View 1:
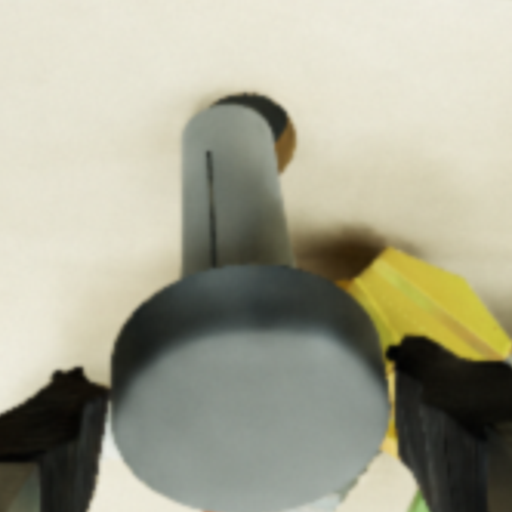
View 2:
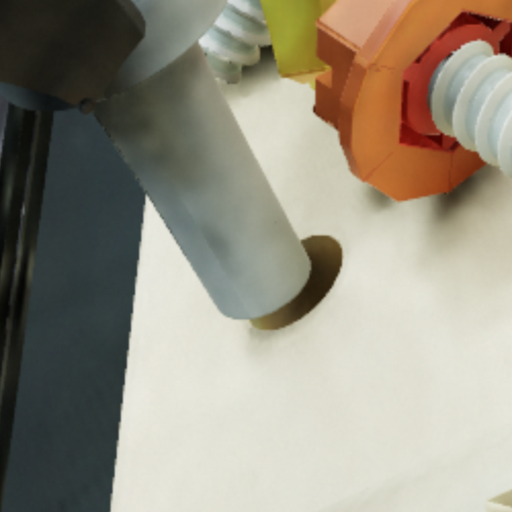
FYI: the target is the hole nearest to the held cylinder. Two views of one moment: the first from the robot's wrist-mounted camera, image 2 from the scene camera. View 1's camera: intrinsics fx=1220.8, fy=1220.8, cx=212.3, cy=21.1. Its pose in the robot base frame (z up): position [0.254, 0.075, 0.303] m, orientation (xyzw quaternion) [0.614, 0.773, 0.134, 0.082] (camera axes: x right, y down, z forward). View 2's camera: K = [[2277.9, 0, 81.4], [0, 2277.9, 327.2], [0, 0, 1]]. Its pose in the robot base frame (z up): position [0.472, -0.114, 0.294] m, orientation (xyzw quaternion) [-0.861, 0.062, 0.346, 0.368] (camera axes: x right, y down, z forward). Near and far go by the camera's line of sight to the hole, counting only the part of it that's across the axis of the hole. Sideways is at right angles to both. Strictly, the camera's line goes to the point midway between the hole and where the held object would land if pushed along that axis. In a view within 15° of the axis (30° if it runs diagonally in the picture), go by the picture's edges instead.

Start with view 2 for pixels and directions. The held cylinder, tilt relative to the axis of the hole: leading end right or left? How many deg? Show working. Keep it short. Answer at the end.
Leading end at [263, 284]
30 mm back along its center line: [167, 116]
If it were straight, that would be at [122, 143]
The difference has a component of 50.8 px right
At about 7.88 px/mm, that's 50.8 / 7.88 = 6.4 mm
Its tail end leans asin(6.4 / 30) = 12° that way, so its leading end points left
So: left, 12°
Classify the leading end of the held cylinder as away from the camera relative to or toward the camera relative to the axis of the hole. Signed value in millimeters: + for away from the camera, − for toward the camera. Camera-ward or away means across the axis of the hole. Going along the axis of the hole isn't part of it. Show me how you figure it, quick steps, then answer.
View 2: leading end at [263, 284], hole at [293, 282]
View 1: leading end at [226, 140], hole at [244, 141]
Let g be the gap along the axis, d the offset away from view 2's camera, and s the offset to the right in view 2
s ≈ -3.1 mm
In view 2 it looks 2.7 mm out along the axis: 0.84 g + 0.54 d = 2.7
In view 1 it looks -2.7 mm across the axis (right is positive): 0.98 d + 0.21 s = -2.7
Solving: g = 4.6 mm, d = -2.1 mm
So: -2.1
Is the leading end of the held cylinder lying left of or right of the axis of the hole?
left
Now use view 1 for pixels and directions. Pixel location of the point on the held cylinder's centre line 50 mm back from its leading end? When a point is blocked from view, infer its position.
[249, 395]
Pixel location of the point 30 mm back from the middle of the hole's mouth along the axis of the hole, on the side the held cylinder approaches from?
[258, 231]
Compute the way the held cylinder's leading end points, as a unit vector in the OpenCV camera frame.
[-0.04, -0.52, 0.86]
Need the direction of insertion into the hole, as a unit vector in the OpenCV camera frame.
[-0.04, -0.31, 0.95]
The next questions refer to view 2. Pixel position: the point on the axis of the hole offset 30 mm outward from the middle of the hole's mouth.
[155, 142]
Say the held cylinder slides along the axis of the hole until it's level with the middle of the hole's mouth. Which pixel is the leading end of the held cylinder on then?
[283, 304]
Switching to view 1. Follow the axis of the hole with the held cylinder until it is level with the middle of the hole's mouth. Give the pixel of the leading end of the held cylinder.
[225, 128]
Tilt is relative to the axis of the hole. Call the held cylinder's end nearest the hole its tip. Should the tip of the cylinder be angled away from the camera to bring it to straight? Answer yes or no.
yes
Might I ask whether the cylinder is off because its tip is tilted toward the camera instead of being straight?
Yes
